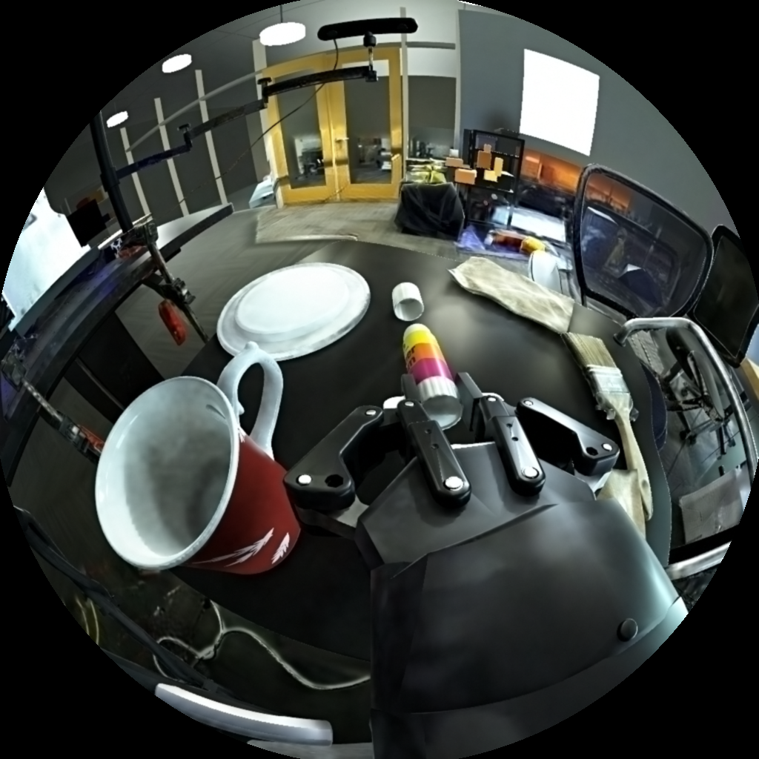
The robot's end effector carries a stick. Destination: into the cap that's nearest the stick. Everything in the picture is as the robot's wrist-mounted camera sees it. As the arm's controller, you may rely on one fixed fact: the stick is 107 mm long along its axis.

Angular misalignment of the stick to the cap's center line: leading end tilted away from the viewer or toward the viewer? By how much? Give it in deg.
away, 17°
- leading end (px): (416, 335)
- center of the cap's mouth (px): (409, 309)
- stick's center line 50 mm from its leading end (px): (425, 363)
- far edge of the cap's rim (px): (411, 319)
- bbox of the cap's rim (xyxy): [395, 298, 422, 320]
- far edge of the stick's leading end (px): (419, 346)
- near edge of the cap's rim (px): (406, 298)
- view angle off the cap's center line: 38°
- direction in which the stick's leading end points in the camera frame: [-0.02, -0.57, 0.82]
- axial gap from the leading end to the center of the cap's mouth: 36.3 mm
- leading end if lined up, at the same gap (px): (413, 333)
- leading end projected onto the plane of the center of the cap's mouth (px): (411, 311)
